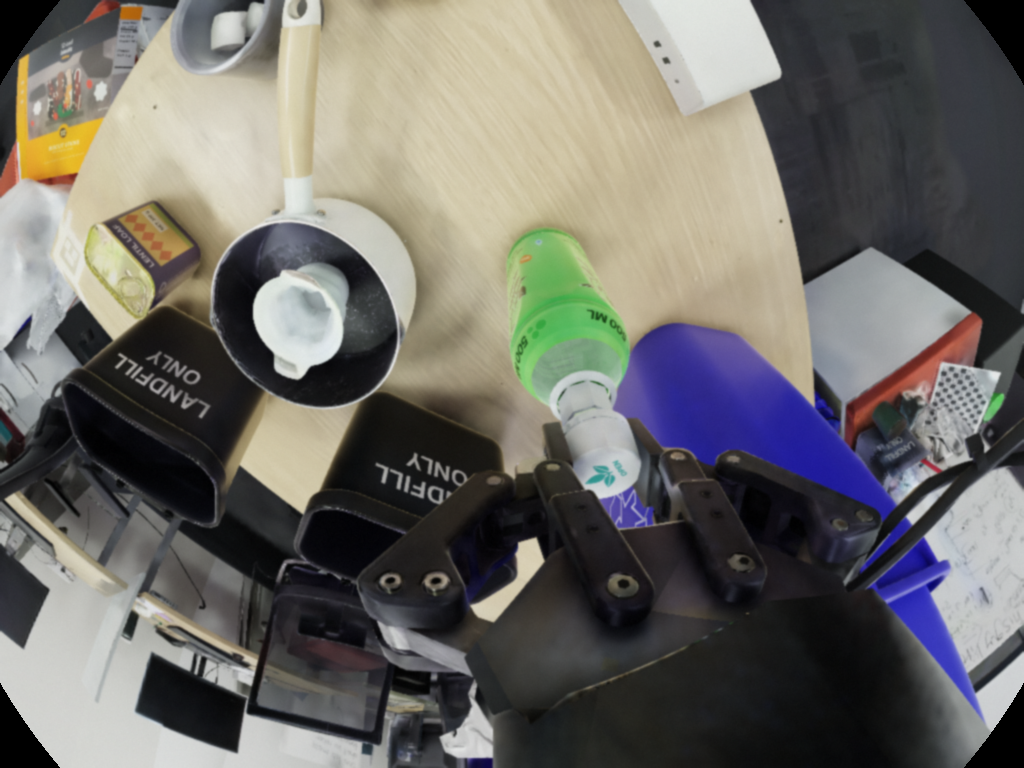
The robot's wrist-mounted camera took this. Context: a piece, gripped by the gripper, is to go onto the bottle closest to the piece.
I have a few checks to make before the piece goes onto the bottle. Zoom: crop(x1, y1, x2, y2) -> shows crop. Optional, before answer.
crop(520, 380, 670, 530)
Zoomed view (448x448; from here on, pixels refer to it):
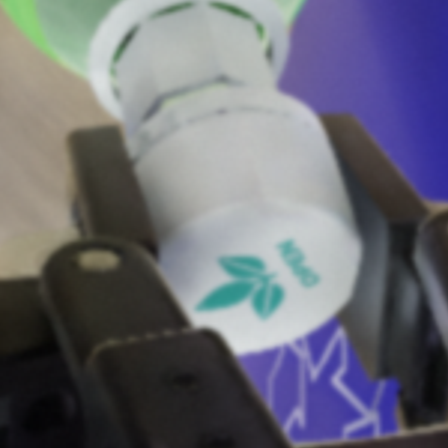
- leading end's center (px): (221,168)
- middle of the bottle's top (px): (210,140)
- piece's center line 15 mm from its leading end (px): (242,251)
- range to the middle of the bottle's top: 17.8 cm
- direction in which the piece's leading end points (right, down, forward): [-0.03, -0.60, 0.80]
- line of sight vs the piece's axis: 46°
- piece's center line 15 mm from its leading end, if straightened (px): (241,251)
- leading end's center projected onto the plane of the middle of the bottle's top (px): (206,109)
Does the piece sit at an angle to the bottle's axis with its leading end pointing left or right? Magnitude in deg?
0°
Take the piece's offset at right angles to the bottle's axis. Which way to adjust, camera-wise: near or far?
Far.
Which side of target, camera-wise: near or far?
Near.
